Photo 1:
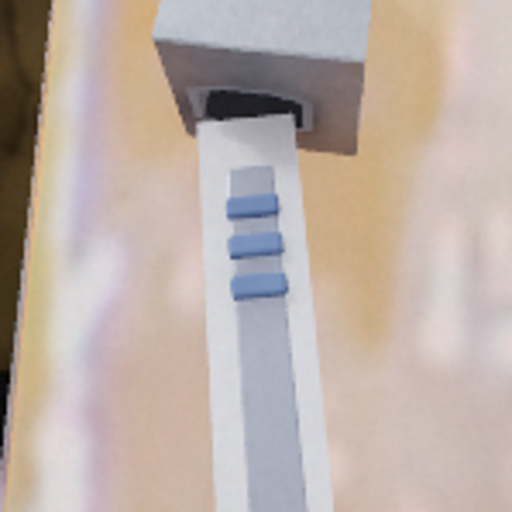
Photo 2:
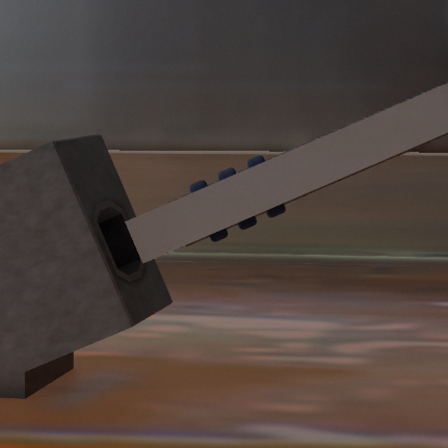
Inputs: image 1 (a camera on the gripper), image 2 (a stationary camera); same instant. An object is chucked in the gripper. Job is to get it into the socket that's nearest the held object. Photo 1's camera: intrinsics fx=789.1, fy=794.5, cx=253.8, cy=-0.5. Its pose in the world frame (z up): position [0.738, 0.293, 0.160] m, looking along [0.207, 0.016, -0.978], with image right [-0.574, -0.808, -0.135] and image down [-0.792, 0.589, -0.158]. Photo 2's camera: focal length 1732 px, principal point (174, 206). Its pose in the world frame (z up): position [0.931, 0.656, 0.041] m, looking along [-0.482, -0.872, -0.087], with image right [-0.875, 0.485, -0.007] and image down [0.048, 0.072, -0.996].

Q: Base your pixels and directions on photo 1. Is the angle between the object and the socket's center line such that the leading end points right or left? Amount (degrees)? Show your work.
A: Leading end at (246, 128)
50 mm back along its center line: (270, 404)
If it were straight, that would be at (199, 402)
The difference has a component of 69.8 px right
At about 5.93 px/mm, that's 69.8 / 5.93 = 11.8 mm
Its tail end leans asin(11.8 / 50) = 14° that way, so its leading end points left
So: 14 deg left
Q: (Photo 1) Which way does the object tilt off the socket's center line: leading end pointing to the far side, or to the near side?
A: Far side
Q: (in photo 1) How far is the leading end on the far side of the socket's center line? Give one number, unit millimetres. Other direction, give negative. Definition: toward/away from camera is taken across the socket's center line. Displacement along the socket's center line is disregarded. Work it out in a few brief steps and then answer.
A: Photo 1: leading end at (246, 128), socket at (251, 110)
Photo 2: leading end at (135, 242), socket at (119, 240)
Let g be the gap along the axis, d the offset away from photo 1's camera, and s the offset to the right in photo 1
s ≈ -0.2 mm
In photo 1 it looks 3.8 mm out along the axis: 0.92 g + 0.4 d = 3.8
In photo 2 it looks 1.9 mm across the axis (down is positive): 0.99 d + 0.16 s = 1.9
Solving: g = 3.3 mm, d = 2.0 mm
So: 2.0
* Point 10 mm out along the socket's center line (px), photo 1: (242, 156)
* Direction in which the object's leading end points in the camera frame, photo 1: [-0.08, -0.84, 0.54]
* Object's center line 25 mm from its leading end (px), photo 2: (237, 199)
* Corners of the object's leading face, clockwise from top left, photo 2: (124, 221), (128, 223), (145, 263), (142, 263)
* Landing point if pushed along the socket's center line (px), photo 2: (122, 248)
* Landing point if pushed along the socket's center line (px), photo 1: (249, 113)
